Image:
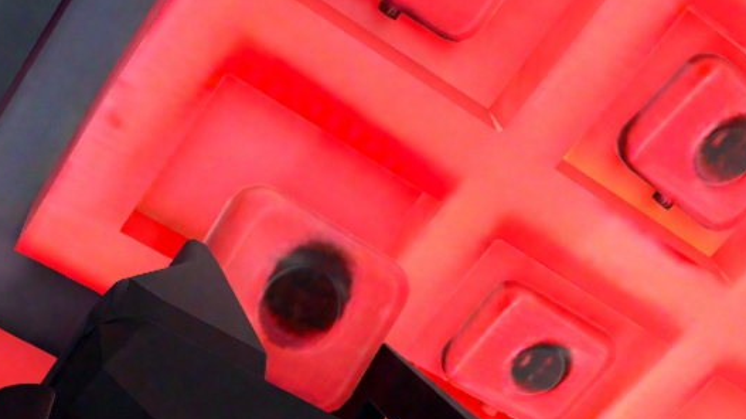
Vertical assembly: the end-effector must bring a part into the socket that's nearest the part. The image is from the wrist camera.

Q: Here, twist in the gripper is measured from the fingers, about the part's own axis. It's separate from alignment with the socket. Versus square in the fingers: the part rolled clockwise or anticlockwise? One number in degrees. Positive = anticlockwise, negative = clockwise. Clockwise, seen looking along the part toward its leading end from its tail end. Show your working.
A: Across its leading end, its midline runs from [241, 368] to [331, 221]
Square in the fingers, that would run from [242, 369] to [330, 220]
So it's rolled about 1° clockwise
Answer: -1
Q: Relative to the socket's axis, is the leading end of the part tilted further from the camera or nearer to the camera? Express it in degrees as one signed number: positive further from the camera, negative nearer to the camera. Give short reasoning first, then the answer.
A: Leading end at [286, 295]
10 mm back along its center line: [297, 308]
If it were straight, that would be at [288, 323]
The difference has a component of 12.2 px nearer to the camera
At about 4.45 px/mm, that's 12.2 / 4.45 = 2.7 mm
Its tail end leans asin(2.7 / 10) = 16° that way, so its leading end points further from the camera
Answer: +16
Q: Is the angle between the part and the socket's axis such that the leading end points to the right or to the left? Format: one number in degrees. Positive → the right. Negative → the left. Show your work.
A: Leading end at [286, 295]
10 mm back along its center line: [297, 308]
If it were straight, that would be at [288, 323]
The difference has a component of 10.5 px to the right
At about 5.27 px/mm, that's 10.5 / 5.27 = 2.0 mm
Its tail end leans asin(2.0 / 10) = 12° that way, so its leading end points to the left
Answer: -12
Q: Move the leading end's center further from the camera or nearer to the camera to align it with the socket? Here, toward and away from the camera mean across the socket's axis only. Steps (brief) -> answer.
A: Leading end at [286, 295], socket at [282, 217]
Gap along the axis ≈ 39.3 mm
Pushed straight in, it lands at [280, 206]
Its miss has a component of 11.6 px nearer to the camera
Scale that way ≈ 3.75 px/mm
Offset = 11.6 / 3.75 = 3.1 mm
Answer: Further
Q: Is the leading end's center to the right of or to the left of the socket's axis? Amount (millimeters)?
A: Left, 0.4 mm
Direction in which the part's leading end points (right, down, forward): [-0.25, -0.13, 0.96]
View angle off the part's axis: 20°
